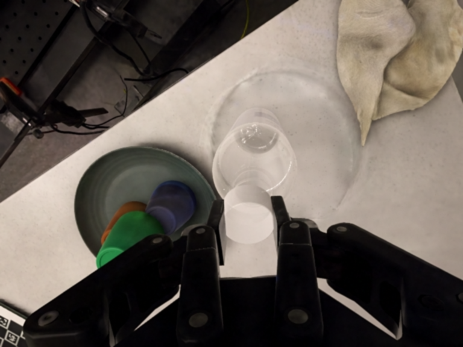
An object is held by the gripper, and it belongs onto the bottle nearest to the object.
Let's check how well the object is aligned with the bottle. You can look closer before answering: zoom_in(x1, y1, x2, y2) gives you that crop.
zoom_in(170, 140, 270, 240)
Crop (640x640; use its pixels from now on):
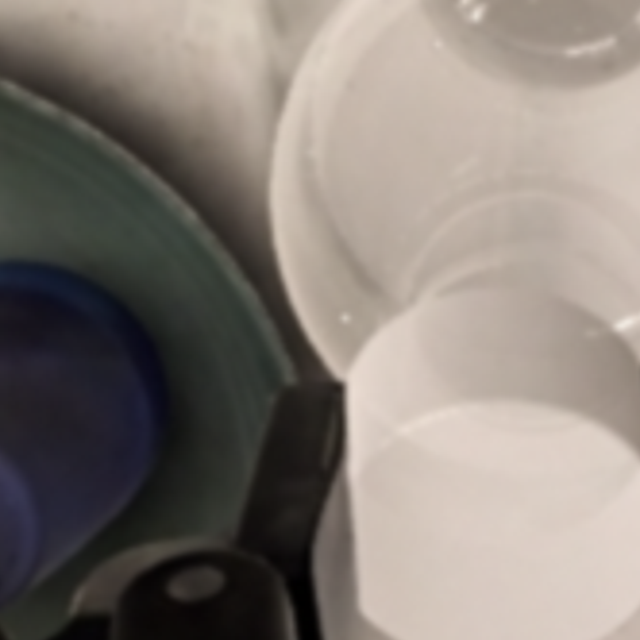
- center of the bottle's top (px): [530, 324]
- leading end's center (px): [495, 421]
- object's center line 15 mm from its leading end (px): [500, 522]
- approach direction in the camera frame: [0.09, -0.29, 0.95]
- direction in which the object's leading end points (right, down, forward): [0.02, -0.49, 0.87]
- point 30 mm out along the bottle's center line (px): [522, 435]
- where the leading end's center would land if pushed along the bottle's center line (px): [506, 322]
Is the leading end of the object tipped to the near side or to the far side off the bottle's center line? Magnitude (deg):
near side, 12°
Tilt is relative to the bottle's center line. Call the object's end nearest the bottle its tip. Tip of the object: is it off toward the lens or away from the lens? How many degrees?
Toward the lens, 12°
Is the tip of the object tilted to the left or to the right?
The tip is tilted to the left.
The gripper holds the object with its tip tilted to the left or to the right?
The tip is tilted to the left.
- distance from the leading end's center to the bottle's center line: 2.6 mm
